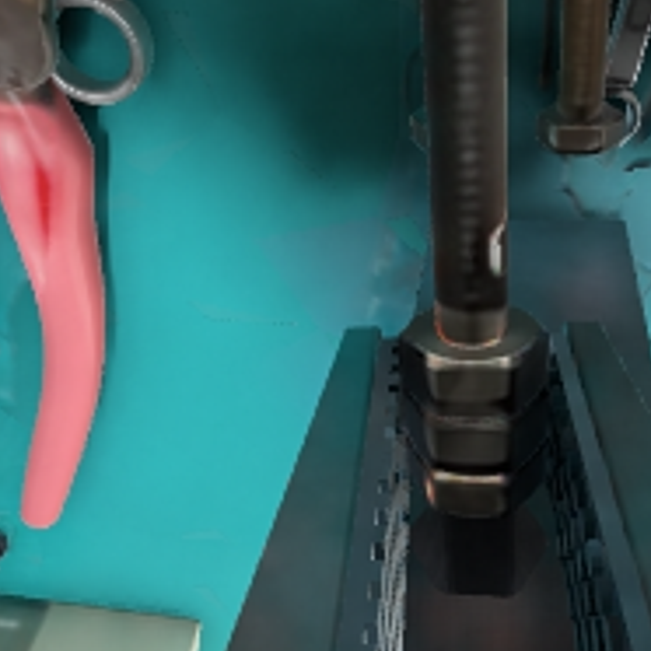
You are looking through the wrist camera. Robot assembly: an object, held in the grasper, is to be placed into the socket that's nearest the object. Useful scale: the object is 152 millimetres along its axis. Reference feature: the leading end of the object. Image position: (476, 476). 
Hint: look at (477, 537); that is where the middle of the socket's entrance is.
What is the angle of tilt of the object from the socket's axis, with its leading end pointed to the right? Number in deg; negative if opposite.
0

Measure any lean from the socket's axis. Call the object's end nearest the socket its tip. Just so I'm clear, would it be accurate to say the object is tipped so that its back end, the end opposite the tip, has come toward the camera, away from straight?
No

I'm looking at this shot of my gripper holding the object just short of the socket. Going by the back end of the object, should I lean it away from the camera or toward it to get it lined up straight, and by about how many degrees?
Toward the camera, 11°
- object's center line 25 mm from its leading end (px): (471, 313)
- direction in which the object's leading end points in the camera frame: [0.07, 0.91, 0.40]
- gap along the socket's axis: 14 mm
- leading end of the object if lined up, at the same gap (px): (475, 476)
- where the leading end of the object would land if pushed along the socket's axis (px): (477, 537)
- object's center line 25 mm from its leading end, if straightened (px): (473, 336)
